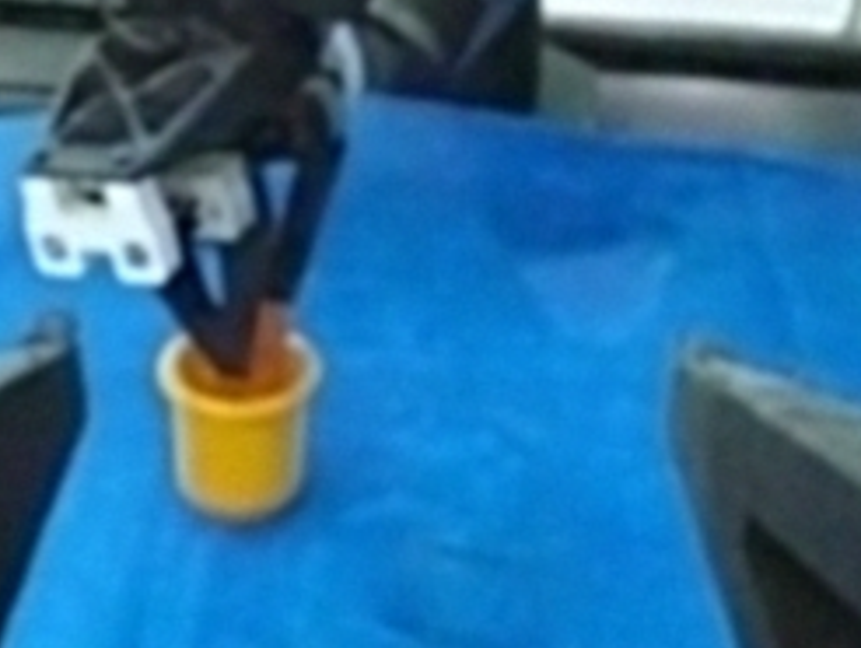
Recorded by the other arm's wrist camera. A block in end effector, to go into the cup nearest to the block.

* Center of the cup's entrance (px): [239, 364]
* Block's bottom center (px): [247, 372]
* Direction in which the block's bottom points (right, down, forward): [-0.12, 0.79, 0.60]
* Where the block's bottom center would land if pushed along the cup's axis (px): [247, 374]
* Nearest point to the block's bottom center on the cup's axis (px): [239, 361]

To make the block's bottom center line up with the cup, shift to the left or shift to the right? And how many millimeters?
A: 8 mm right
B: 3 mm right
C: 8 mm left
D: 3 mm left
D

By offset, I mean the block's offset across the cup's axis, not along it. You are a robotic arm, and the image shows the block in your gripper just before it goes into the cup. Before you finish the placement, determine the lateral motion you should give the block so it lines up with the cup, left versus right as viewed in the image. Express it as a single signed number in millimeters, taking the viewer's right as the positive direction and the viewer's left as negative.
-3 mm

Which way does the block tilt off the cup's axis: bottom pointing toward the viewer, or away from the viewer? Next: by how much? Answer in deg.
0°

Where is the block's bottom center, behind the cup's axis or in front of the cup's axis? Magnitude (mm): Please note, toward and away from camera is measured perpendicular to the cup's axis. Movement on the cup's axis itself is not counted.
Unclear from this view: somewhere between 11 mm in front and 1 mm in front. A closer look or another angle would help.
